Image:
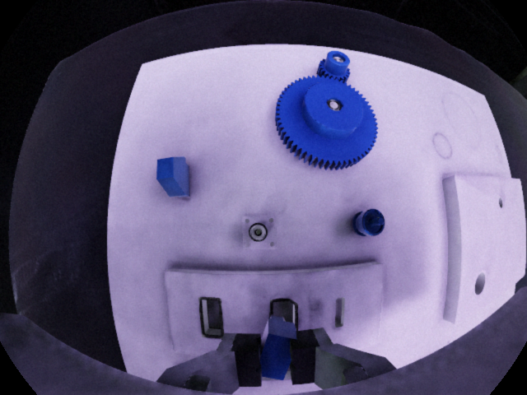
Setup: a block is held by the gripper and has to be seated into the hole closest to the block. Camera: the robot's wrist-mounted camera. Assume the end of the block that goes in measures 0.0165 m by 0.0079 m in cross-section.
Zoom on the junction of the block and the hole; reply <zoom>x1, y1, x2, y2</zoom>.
<zoom>230, 270, 340, 380</zoom>
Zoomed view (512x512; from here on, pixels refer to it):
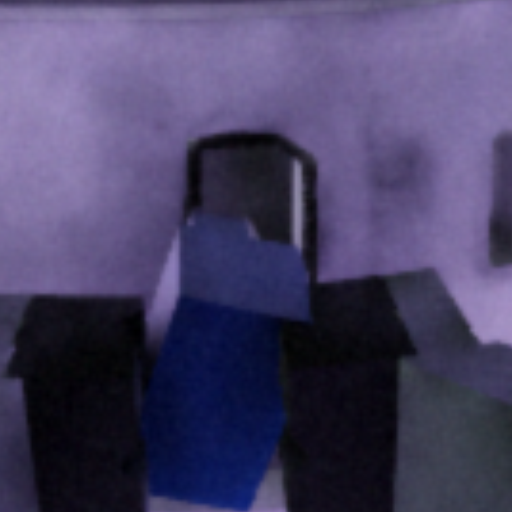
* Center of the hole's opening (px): x=252, y=231
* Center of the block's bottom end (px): x=207, y=278
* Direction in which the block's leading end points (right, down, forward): [0.03, 0.17, 0.98]
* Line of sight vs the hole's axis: 24 degrees
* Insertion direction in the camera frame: [0.02, 0.18, 0.98]
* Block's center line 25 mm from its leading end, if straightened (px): x=216, y=402
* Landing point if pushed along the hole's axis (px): x=206, y=267

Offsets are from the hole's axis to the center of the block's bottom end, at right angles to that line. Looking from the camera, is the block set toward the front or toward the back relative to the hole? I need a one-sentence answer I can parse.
It is set toward the back.

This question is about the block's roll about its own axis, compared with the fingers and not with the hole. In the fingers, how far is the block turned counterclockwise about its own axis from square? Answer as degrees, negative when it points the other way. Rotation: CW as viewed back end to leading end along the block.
-18

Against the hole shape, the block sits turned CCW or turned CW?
CW

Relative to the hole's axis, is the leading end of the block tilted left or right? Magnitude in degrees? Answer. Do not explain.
0 degrees

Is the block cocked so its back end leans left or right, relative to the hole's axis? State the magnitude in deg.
0 degrees

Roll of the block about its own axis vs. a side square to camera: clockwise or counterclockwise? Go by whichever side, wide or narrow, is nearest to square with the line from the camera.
Clockwise
